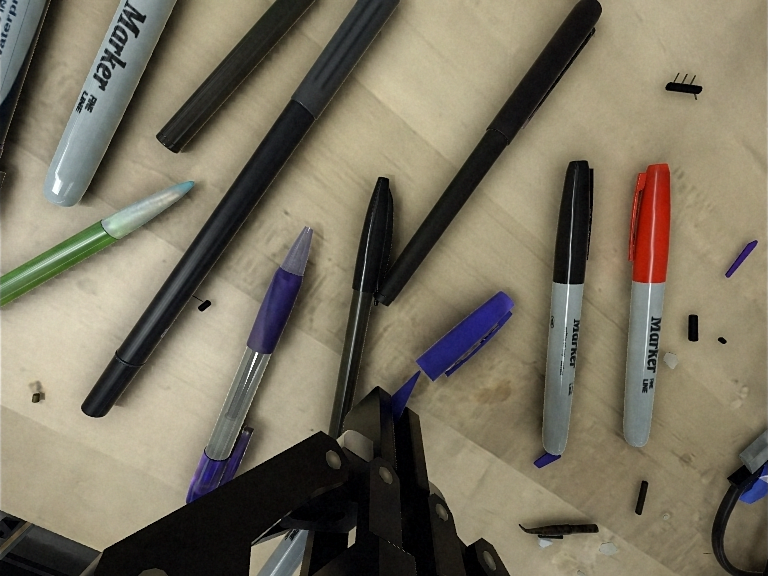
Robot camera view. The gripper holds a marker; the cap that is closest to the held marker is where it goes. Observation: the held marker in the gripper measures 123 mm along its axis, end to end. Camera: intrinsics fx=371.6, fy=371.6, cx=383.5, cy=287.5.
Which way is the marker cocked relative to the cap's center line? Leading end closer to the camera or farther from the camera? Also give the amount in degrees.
Farther, 1 deg

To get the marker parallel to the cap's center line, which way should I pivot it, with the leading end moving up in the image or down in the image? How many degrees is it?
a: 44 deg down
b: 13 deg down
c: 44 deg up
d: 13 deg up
b
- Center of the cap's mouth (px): [424, 371]
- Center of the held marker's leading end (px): [420, 370]
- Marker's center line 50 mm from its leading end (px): [344, 476]
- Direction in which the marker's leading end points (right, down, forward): [0.60, -0.79, 0.13]
